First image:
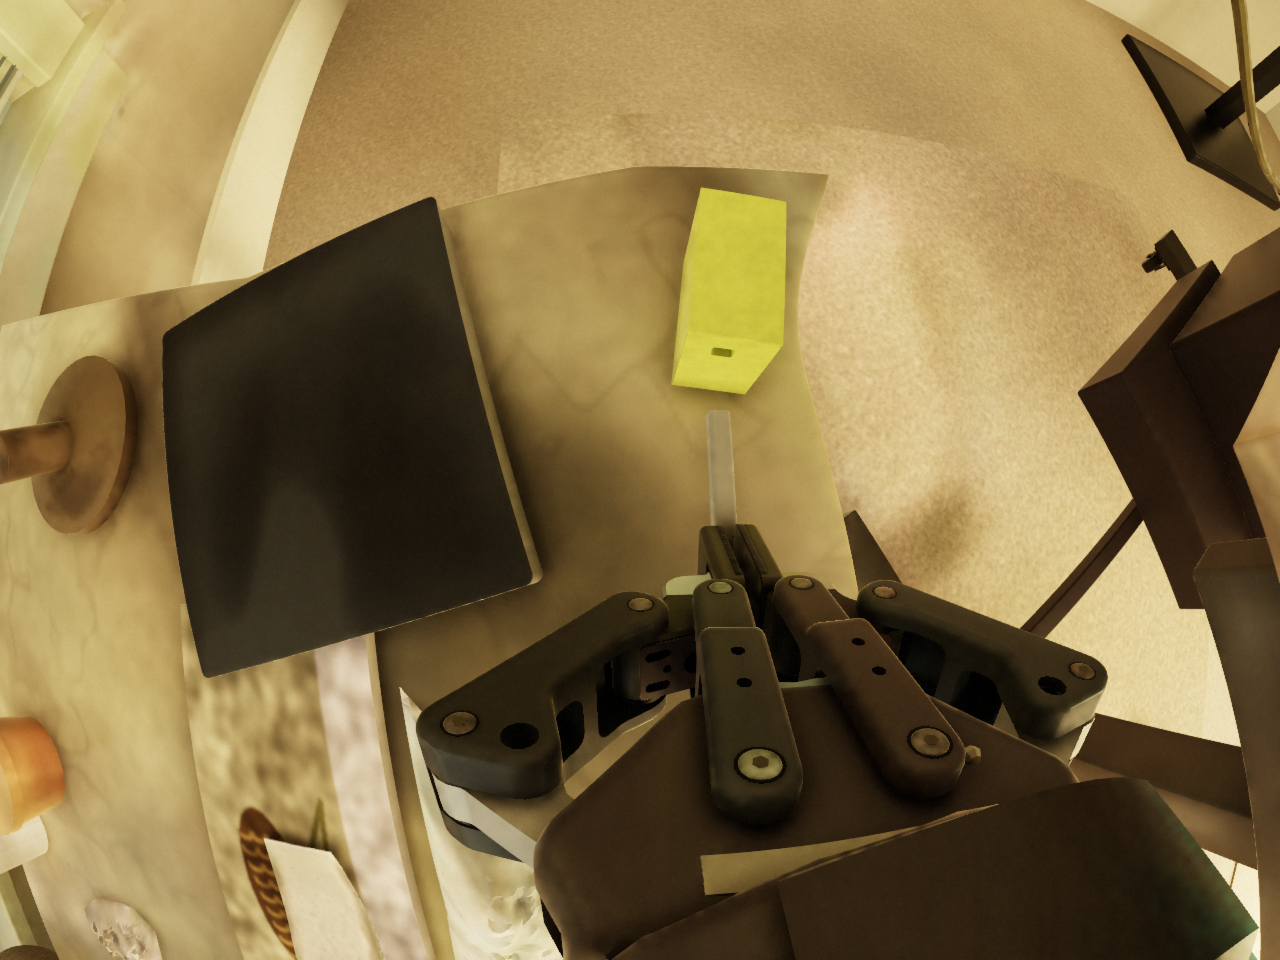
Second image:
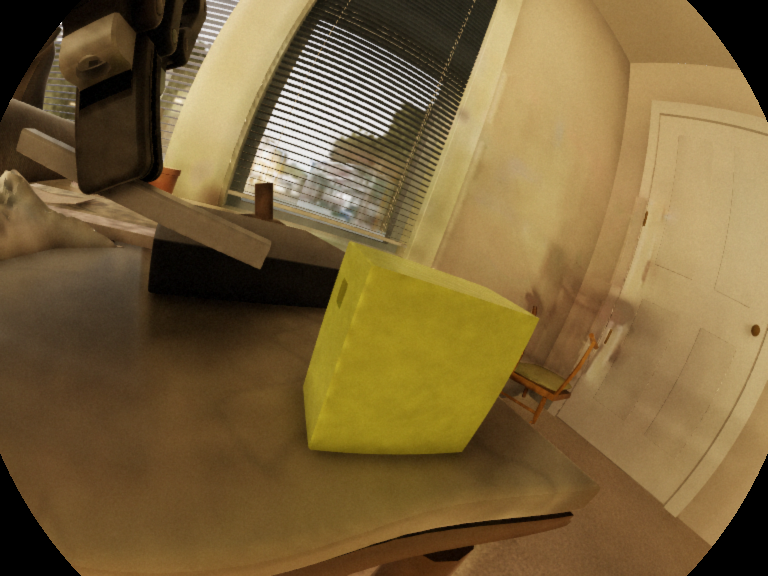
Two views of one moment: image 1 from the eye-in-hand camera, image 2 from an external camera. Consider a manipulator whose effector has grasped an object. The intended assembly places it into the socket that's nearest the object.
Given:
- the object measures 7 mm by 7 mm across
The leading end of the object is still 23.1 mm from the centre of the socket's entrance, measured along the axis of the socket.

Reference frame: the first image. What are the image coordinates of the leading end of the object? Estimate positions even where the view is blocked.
(717, 414)

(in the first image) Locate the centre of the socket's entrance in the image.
(722, 352)

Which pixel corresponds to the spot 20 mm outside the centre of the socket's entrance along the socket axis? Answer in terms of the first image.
(717, 408)

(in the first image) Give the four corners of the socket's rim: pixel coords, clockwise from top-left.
(713, 346), (735, 350), (731, 357), (709, 354)

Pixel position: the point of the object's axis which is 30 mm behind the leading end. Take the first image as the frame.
(722, 504)

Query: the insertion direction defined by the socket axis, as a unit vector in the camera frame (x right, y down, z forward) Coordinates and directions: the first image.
[0.11, -0.98, 0.13]

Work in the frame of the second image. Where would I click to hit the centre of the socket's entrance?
(341, 292)

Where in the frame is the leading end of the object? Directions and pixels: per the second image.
(265, 254)

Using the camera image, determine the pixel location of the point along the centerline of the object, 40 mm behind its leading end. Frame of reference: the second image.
(137, 195)

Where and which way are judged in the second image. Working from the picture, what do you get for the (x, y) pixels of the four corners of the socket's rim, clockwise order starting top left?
(344, 276), (348, 284), (339, 310), (336, 300)

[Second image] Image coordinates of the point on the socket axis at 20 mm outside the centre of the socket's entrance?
(272, 274)

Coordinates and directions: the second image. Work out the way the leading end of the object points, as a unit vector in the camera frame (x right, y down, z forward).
[0.79, 0.37, 0.49]

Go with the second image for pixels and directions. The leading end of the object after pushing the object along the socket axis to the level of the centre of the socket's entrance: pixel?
(346, 277)

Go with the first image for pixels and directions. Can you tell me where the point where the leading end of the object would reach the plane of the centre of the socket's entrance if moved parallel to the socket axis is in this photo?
(722, 347)

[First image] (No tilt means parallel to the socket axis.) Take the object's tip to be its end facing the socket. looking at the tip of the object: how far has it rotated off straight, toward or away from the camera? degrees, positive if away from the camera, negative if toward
+9°

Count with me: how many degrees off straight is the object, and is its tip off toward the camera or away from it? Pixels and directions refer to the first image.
9 degrees, away from the camera.

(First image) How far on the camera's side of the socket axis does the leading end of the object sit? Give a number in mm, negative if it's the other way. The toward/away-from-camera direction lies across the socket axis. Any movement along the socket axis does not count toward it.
4.5

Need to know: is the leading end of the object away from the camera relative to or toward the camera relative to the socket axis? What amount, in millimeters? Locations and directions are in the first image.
toward, 4.5 mm

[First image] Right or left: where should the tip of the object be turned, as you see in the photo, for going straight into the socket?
right

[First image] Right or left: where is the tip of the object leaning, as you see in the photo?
left

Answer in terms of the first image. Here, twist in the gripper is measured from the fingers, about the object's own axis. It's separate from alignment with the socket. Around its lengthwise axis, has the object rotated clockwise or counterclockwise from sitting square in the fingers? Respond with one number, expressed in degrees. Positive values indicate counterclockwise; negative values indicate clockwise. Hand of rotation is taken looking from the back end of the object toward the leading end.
-4
